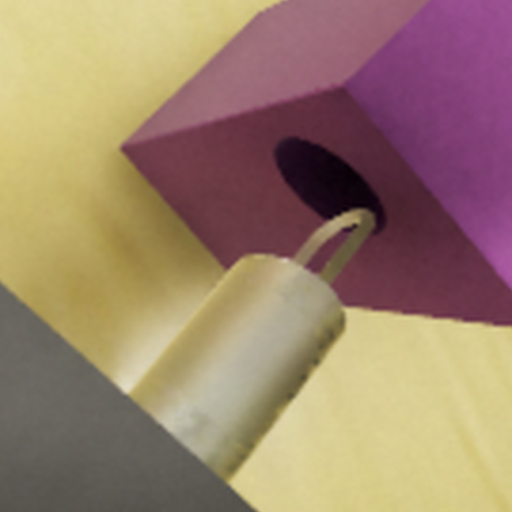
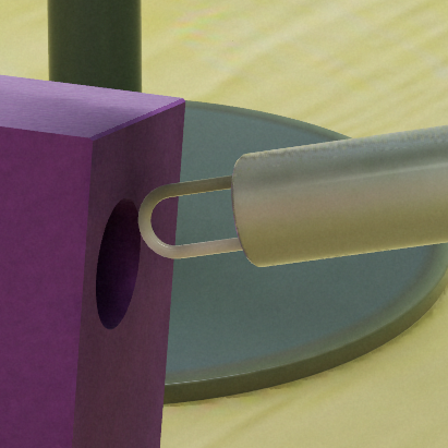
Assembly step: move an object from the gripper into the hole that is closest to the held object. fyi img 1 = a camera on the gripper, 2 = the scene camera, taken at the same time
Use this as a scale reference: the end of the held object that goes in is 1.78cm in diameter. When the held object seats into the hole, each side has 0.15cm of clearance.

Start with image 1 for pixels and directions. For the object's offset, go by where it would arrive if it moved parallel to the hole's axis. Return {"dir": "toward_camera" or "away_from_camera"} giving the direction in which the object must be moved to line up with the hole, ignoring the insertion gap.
{"dir": "away_from_camera"}
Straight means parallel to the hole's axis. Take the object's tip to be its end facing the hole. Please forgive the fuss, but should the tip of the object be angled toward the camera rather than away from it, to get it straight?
Yes
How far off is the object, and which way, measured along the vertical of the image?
5.7 mm toward the bottom
